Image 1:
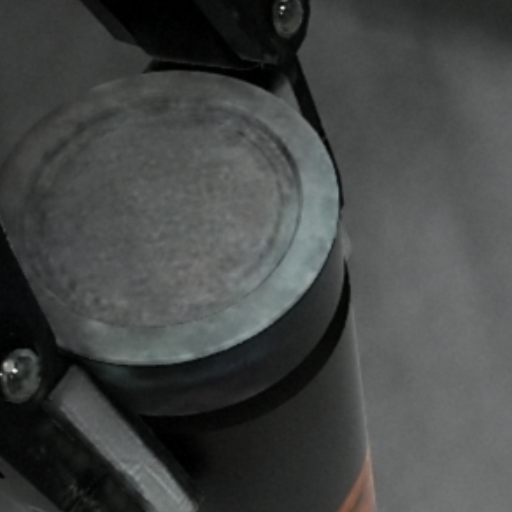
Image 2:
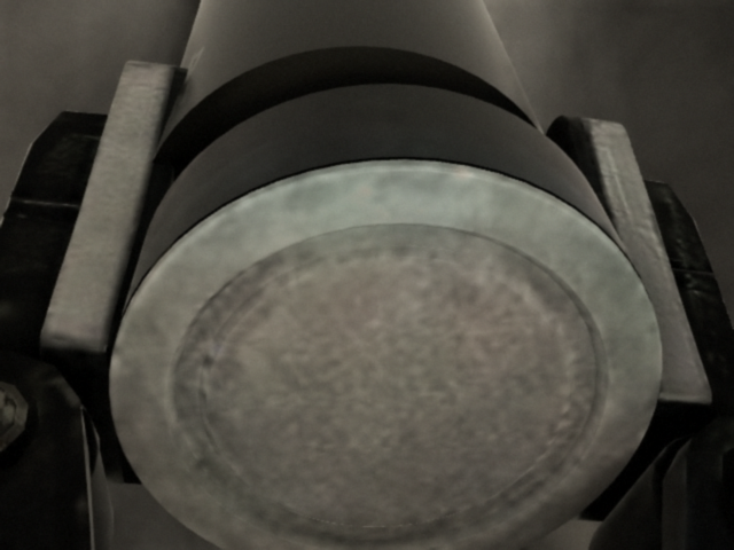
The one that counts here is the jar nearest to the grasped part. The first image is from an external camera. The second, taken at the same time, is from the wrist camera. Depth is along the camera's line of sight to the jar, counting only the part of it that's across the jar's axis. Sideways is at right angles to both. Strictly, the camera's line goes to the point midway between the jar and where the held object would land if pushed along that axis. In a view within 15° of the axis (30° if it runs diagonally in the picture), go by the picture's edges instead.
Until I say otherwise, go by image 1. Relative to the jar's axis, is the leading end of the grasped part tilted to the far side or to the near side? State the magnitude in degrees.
1 degree to the far side

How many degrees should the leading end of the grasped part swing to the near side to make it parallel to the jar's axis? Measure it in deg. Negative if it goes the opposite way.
1

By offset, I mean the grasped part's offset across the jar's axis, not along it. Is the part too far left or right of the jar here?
left

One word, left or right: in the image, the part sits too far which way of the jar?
left

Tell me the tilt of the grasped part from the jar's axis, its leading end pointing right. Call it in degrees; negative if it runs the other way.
-1

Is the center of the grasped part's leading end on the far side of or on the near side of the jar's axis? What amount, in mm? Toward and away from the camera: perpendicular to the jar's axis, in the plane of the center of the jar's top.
1.5 mm to the near side

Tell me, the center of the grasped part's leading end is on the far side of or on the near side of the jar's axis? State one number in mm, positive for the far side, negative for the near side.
-1.5
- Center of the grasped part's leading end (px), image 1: (181, 269)
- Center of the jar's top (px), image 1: (199, 296)
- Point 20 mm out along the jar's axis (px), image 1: (163, 199)
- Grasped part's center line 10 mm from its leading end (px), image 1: (164, 219)
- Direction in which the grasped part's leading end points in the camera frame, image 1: [0.03, 0.42, 0.91]
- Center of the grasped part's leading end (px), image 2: (378, 307)
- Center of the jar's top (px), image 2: (354, 252)
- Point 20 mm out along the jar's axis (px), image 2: (364, 405)
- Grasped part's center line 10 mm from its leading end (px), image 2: (386, 386)
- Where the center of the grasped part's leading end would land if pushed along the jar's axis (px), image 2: (373, 250)
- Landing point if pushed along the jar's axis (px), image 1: (196, 307)

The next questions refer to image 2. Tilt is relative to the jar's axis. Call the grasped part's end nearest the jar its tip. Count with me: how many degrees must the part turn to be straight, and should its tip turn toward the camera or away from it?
2 degrees, toward the camera.

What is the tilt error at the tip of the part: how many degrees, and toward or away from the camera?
2° away from the camera
